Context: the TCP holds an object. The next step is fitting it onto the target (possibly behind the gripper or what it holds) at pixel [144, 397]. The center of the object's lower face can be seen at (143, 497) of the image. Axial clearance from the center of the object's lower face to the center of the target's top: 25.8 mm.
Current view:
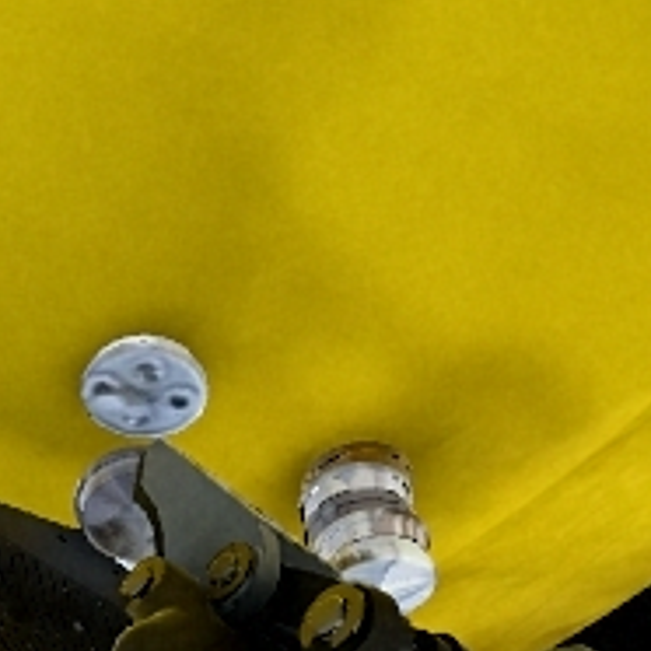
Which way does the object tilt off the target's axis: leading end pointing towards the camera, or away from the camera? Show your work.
If it were straight, the object would be seen about 50° from end-on
It's seen about 40° from end-on
Its tail end leans 50 - 40 = 10° towards the camera, so its leading end points away from the camera
Final answer: away
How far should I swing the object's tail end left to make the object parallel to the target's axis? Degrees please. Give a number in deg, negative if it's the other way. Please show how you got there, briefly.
Leading end at (143, 497)
10 mm back along its center line: (144, 531)
If it were straight, that would be at (143, 538)
The difference has a component of 0.8 px right
At about 5.55 px/mm, that's 0.8 / 5.55 = 0.1 mm
Its tail end leans asin(0.1 / 10) = 1° that way, so its leading end points left
Final answer: 1
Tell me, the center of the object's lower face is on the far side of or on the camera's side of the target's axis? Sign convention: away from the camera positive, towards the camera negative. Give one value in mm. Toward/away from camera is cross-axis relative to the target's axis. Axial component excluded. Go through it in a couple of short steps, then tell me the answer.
Leading end at (143, 497), target at (144, 397)
Gap along the axis ≈ 25.8 mm
Pushed straight on, it lands at (144, 402)
Its miss has a component of 5.2 px away from the camera
Scale that way ≈ 3.4 px/mm
Offset = 5.2 / 3.4 = 1.5 mm
Final answer: 1.5
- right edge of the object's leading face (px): (212, 496)
